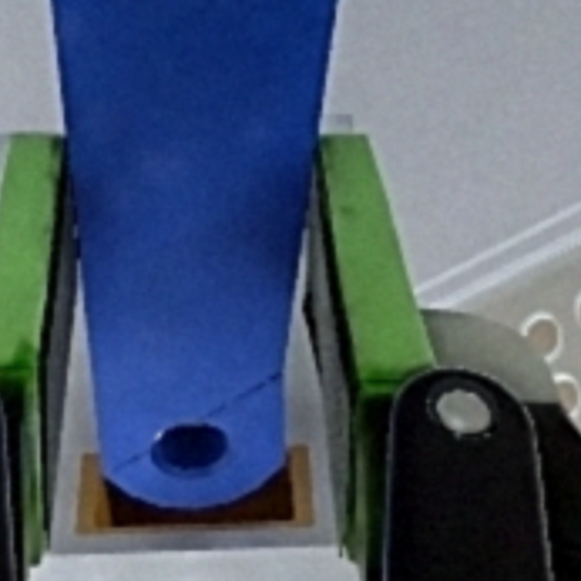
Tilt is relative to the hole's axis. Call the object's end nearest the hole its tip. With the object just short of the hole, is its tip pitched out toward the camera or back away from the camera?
Back away from the camera

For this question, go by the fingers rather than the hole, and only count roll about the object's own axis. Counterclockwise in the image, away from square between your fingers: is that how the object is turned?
Yes

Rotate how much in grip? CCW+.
-2°

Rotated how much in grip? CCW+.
+2°

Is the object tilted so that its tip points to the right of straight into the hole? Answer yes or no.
no

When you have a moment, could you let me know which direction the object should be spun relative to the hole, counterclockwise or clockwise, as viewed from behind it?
Clockwise

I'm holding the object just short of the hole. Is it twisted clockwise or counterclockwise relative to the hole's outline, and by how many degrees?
Counterclockwise, 3 degrees.
